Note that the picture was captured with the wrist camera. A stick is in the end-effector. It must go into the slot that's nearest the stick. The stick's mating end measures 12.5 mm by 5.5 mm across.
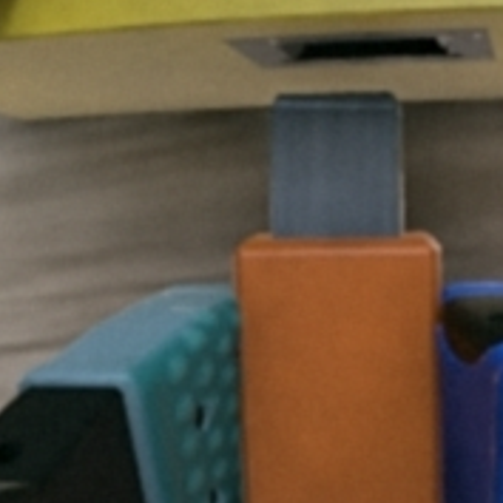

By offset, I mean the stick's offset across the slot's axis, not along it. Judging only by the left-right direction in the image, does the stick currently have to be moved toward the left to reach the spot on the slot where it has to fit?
No
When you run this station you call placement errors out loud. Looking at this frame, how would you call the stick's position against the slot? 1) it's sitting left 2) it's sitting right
1
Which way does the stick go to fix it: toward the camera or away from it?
Toward the camera, 3.7 mm.
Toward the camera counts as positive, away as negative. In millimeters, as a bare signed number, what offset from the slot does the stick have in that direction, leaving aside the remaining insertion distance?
-3.7
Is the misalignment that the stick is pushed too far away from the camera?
Yes
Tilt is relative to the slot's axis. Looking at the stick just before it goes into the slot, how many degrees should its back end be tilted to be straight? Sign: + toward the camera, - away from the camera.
+7°
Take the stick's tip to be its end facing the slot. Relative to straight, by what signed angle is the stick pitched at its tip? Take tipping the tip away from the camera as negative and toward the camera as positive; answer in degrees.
+7°
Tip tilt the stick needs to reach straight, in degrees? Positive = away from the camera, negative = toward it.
+7°
